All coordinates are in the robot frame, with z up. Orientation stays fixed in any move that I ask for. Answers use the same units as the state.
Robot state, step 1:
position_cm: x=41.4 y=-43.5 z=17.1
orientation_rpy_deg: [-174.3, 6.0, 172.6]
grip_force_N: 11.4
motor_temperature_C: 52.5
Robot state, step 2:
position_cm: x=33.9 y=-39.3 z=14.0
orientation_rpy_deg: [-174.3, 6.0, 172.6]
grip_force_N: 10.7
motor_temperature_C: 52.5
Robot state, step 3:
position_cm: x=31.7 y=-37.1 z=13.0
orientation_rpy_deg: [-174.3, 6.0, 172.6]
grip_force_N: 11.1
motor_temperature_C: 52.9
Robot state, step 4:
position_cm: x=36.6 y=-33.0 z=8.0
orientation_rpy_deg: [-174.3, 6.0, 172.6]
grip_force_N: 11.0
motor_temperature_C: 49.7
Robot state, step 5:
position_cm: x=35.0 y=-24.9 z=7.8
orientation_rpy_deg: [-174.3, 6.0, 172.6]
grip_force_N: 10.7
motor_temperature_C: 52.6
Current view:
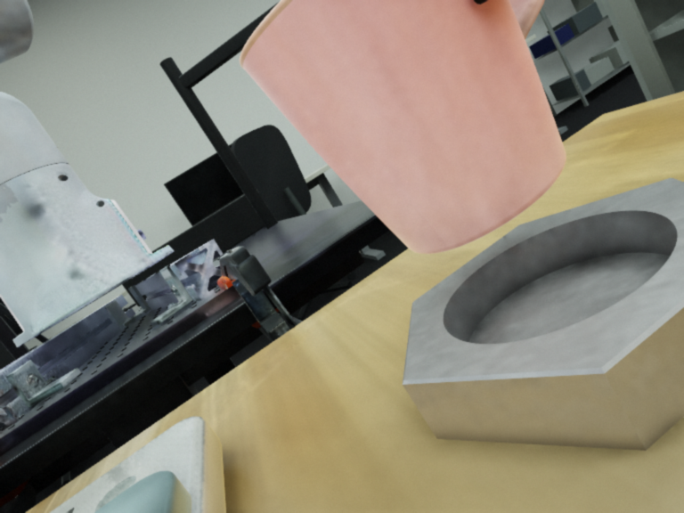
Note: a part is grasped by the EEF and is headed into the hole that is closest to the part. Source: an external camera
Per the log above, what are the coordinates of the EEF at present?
x=35.0 y=-24.9 z=7.8
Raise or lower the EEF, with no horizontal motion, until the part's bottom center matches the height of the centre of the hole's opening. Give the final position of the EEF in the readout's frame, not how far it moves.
x=35.0 y=-24.9 z=6.1
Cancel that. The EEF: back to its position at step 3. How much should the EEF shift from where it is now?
x=-3.3 y=-12.2 z=5.2
